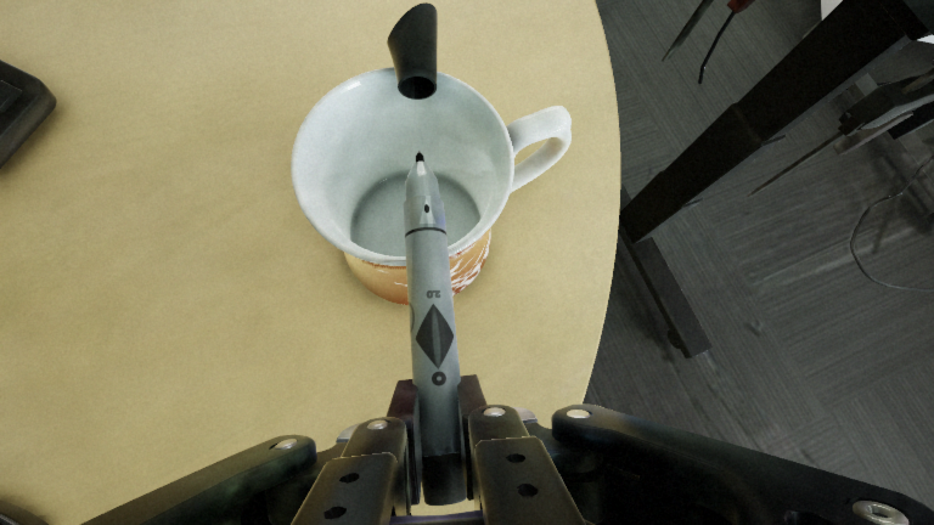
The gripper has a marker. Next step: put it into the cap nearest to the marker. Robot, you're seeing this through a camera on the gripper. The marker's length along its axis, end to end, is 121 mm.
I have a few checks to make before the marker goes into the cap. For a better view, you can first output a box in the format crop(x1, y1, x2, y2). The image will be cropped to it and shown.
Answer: crop(320, 10, 520, 210)
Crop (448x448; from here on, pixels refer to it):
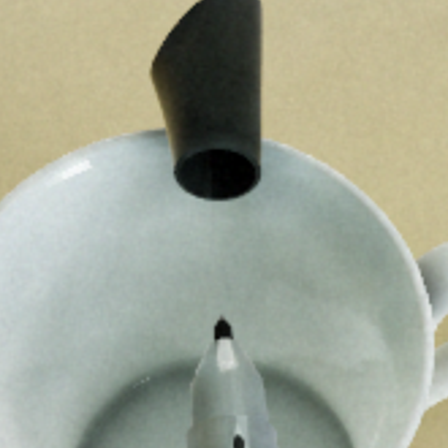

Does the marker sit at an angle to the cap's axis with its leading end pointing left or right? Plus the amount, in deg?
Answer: Left, 2.8°

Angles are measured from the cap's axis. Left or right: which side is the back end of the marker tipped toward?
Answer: Right

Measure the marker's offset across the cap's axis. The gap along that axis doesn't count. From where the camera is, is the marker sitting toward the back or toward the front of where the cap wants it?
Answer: front

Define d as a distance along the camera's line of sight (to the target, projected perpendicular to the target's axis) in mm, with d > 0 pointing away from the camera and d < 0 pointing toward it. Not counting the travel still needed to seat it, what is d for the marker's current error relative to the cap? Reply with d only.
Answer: -2.6

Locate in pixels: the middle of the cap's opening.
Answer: (218, 174)

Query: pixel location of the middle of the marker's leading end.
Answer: (221, 314)

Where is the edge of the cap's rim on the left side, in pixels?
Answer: (179, 173)

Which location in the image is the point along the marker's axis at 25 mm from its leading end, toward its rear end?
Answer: (231, 442)

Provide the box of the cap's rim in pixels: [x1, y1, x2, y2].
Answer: [179, 148, 255, 197]

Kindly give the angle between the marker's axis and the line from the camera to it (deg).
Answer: 55.0°

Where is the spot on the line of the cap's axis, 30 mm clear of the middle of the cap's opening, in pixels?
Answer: (220, 319)

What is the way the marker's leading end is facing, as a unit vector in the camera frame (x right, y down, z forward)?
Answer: [-0.10, -0.94, 0.34]

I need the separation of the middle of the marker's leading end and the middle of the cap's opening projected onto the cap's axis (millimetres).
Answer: 30.5 mm

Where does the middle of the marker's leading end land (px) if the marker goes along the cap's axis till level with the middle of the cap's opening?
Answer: (218, 165)

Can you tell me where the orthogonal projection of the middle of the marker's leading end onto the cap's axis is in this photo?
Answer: (220, 321)
